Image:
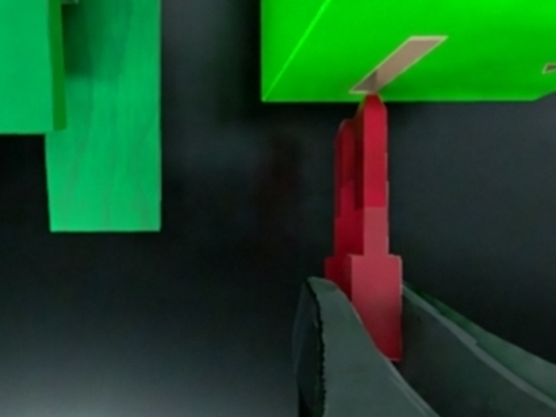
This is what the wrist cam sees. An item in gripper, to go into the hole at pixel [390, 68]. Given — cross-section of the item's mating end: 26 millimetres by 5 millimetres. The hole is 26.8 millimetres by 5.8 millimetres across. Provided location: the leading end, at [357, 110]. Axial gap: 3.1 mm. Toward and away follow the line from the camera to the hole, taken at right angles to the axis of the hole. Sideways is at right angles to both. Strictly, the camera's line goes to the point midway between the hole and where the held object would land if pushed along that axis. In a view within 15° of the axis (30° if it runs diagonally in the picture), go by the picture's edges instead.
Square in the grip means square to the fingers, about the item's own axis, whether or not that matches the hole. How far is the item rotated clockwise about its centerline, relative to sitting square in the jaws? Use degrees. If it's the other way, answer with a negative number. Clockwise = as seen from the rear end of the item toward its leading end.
-6.2
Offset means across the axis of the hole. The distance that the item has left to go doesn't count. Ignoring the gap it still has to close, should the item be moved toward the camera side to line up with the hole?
Yes
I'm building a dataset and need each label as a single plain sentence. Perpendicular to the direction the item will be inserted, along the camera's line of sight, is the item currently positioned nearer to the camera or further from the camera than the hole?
It is positioned further from the camera.
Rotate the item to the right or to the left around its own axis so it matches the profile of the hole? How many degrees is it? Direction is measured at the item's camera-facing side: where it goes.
6.6 degrees right
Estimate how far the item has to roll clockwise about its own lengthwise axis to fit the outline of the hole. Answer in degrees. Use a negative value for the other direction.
6.6
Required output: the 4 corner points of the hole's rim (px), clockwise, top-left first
[351, 90], [409, 40], [442, 39], [376, 90]
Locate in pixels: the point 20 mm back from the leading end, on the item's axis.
[358, 190]
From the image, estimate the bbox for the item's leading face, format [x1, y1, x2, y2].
[338, 92, 381, 124]
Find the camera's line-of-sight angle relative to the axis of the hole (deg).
70.5
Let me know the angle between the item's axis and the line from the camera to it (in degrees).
73.0
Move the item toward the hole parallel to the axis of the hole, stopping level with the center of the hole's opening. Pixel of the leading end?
[357, 97]
